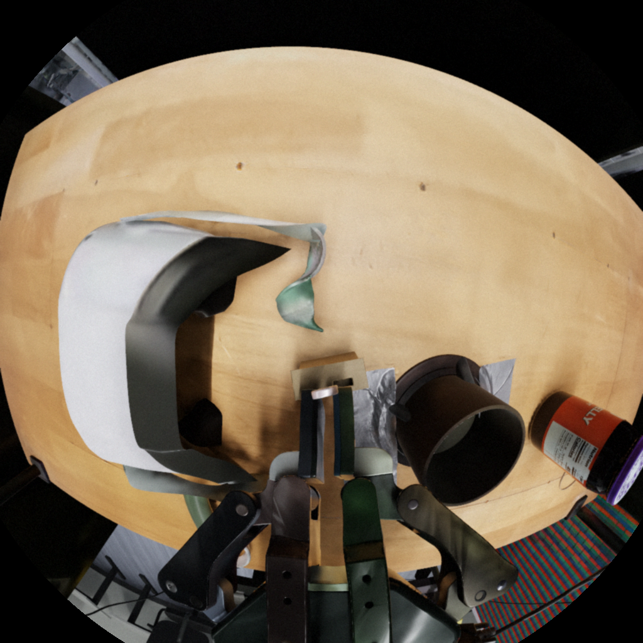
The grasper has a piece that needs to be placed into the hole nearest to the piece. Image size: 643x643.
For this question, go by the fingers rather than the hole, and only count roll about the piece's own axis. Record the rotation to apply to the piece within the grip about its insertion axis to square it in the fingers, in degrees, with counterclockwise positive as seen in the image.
-9.7°

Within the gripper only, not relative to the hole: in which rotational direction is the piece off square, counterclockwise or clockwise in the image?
Counterclockwise

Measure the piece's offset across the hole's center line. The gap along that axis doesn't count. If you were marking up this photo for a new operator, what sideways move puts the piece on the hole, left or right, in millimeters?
Right, 6.7 mm

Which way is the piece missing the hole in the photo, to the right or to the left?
It's missing it to the left.

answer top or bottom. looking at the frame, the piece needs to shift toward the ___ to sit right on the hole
top
